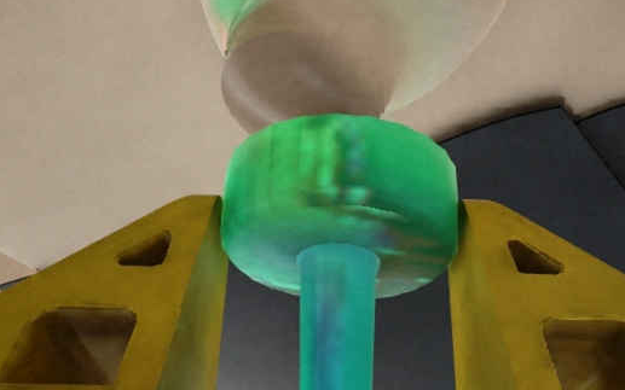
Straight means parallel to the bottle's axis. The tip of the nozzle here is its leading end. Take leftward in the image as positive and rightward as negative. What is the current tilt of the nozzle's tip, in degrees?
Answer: 12°

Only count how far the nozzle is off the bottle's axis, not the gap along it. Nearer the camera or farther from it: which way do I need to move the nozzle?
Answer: Nearer the camera.

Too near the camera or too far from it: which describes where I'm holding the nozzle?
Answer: Too far from it.

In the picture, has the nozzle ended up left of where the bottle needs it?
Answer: No

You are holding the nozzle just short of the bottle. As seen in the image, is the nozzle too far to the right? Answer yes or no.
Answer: Yes

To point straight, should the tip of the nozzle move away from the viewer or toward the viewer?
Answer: away
